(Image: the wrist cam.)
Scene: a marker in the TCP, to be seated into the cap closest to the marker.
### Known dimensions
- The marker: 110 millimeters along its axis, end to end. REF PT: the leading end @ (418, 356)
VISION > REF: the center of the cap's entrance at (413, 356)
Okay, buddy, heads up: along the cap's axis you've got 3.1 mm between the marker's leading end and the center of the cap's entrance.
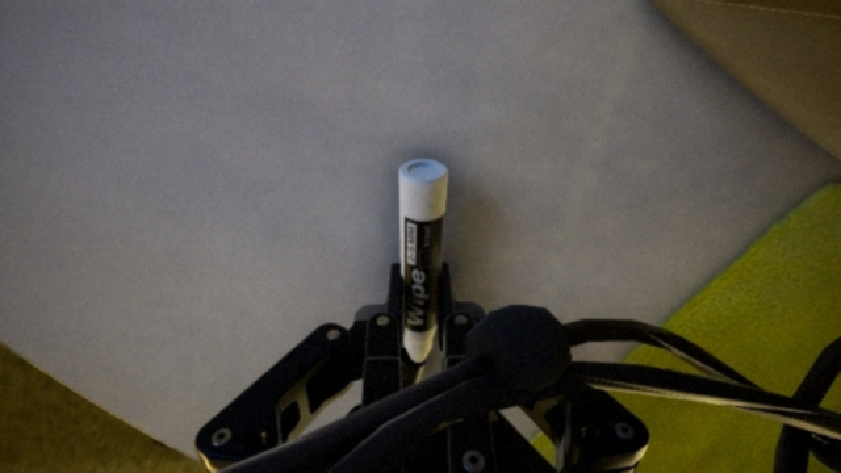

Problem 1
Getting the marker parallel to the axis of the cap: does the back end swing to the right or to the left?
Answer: right
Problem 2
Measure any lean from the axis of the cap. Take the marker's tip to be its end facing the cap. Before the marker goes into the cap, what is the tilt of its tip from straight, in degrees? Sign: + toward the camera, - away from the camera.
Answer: -10°
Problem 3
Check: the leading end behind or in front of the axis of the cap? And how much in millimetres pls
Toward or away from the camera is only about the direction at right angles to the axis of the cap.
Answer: in front, 1.6 mm
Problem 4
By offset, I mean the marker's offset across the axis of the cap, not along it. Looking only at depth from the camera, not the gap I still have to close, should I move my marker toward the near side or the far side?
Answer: Toward the far side.
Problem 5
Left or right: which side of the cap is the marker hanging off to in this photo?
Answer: right
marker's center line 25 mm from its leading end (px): (419, 323)
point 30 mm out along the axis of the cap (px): (430, 315)
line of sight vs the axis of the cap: 46°
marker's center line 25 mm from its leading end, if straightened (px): (432, 322)
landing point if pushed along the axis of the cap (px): (416, 360)
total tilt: 17°
